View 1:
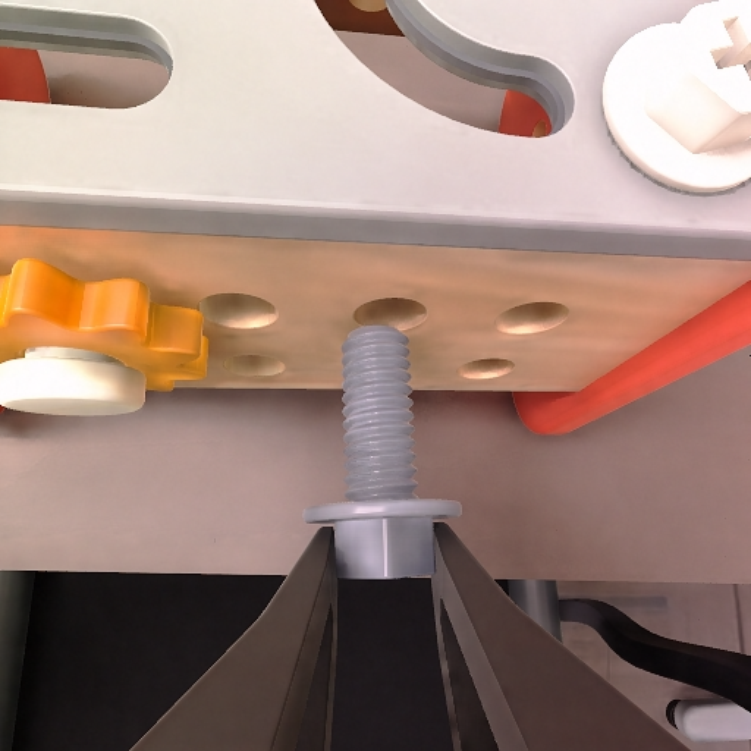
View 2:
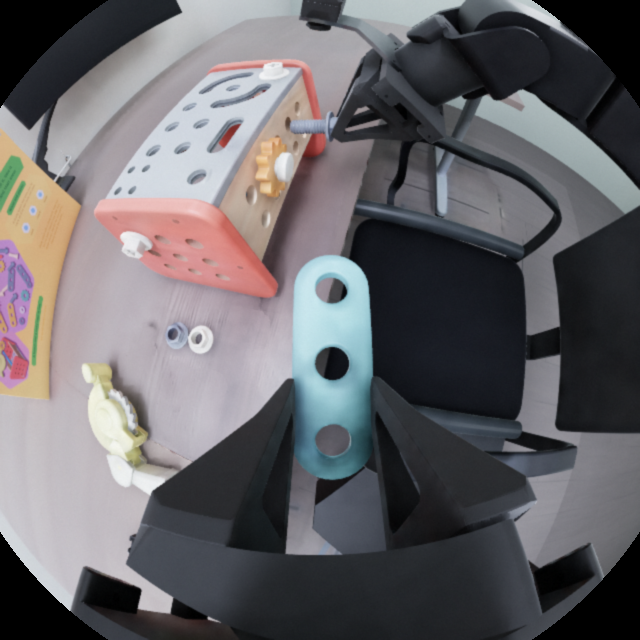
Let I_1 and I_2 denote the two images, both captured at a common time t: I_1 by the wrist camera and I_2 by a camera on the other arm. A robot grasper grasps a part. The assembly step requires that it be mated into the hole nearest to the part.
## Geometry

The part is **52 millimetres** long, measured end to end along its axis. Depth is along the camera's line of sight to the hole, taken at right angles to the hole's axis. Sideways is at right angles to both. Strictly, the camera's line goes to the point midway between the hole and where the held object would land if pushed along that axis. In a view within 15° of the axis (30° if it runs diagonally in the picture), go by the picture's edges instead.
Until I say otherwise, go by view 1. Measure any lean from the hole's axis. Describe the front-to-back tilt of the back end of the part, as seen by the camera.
Leaning away from the camera
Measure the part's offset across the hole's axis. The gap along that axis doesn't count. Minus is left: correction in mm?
3.3 mm
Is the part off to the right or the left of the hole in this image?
The left
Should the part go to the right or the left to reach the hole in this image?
The right
